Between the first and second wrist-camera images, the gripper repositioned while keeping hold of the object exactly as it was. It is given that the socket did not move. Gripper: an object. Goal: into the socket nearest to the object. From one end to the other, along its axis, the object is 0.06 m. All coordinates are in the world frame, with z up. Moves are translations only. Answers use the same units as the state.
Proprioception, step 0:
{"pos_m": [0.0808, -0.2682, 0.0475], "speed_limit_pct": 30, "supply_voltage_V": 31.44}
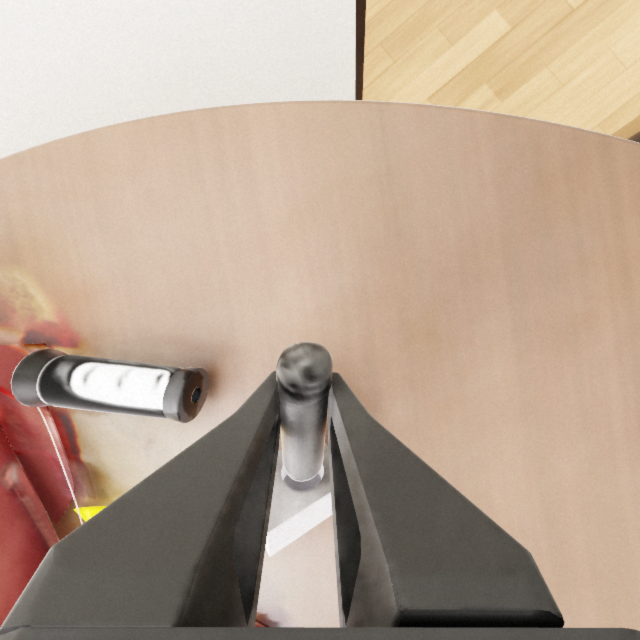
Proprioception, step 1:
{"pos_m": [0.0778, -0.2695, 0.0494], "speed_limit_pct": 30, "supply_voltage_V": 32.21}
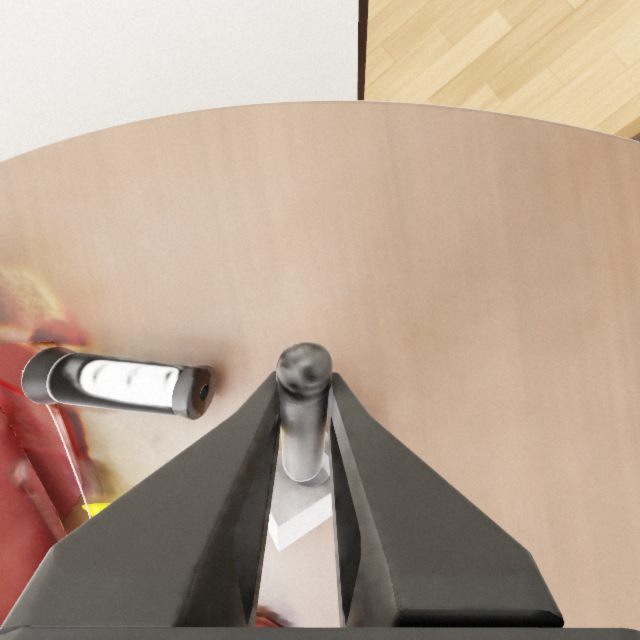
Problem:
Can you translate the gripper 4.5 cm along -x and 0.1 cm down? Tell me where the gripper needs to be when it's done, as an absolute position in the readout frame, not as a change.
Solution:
[0.0328, -0.2695, 0.0484]
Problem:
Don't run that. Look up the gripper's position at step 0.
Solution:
[0.0808, -0.2682, 0.0475]
